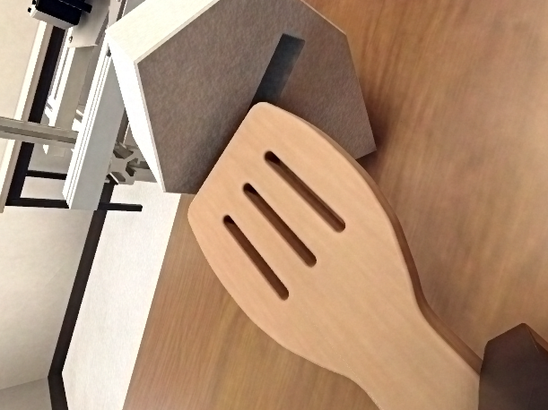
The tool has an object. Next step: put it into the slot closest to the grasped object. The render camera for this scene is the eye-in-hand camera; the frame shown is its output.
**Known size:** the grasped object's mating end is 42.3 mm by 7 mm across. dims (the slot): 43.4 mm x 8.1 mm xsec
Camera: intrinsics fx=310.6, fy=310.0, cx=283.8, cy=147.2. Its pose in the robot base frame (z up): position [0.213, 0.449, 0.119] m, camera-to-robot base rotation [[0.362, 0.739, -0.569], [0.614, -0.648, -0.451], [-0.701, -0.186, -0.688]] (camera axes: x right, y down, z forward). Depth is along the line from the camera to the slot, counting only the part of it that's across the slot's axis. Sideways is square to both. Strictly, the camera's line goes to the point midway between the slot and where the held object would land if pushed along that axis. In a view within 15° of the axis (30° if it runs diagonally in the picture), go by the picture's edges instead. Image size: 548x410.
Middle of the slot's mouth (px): [261, 108]
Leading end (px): [227, 158]
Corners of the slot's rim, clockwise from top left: [285, 27], [306, 41], [241, 176], [218, 173]
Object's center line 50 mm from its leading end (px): [375, 323]
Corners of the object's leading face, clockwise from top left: [256, 98], [272, 105], [203, 209], [184, 210]
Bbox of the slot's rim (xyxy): [218, 27, 306, 176]
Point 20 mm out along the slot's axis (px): [305, 138]
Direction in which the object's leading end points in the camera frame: [-0.64, -0.59, 0.50]
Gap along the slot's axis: 4.7 mm
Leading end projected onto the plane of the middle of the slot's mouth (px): [220, 150]
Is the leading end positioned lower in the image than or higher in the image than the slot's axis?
Lower
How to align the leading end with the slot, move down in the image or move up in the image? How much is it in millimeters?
Up, 16.4 mm
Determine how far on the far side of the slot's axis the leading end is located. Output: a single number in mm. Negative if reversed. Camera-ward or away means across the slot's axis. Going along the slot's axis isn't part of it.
-1.0
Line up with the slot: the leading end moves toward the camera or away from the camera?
Away
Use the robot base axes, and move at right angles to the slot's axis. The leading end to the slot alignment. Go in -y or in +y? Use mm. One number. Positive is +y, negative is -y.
13.9
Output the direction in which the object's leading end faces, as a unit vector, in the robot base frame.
[-0.95, -0.23, 0.21]
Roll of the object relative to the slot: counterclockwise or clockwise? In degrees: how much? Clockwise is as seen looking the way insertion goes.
Clockwise, 4°
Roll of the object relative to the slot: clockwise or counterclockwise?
Clockwise
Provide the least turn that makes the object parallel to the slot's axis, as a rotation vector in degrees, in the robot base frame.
[5, -11, 8]
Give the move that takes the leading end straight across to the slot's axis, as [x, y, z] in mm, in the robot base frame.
[-5.6, 13.9, -6.7]
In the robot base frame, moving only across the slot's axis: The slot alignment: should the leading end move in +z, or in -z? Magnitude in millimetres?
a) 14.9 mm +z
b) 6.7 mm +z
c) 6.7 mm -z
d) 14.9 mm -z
c
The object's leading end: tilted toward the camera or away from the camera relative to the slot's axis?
Toward
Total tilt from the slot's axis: 15°
